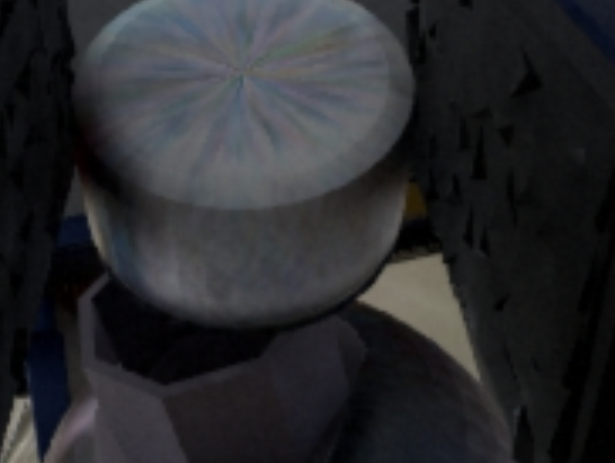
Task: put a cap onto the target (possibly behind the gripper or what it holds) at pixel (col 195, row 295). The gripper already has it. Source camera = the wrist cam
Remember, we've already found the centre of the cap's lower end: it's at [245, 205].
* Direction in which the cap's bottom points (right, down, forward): [0.03, 0.66, 0.75]
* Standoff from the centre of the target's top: 5.1 mm
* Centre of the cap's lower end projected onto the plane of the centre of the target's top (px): [255, 242]
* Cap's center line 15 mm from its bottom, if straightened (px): [210, 81]
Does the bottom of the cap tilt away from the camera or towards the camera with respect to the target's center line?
Away
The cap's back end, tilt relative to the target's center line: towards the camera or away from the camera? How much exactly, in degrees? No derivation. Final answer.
Towards, 15 degrees
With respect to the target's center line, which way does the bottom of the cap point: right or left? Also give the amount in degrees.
Left, 8 degrees
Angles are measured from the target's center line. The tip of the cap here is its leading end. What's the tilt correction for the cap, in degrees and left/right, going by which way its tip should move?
8° right
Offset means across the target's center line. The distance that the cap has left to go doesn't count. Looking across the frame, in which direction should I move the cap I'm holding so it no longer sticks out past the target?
To the left.
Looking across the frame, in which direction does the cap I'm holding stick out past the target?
To the right.
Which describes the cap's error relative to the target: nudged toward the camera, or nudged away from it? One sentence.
It's nudged away from the camera.
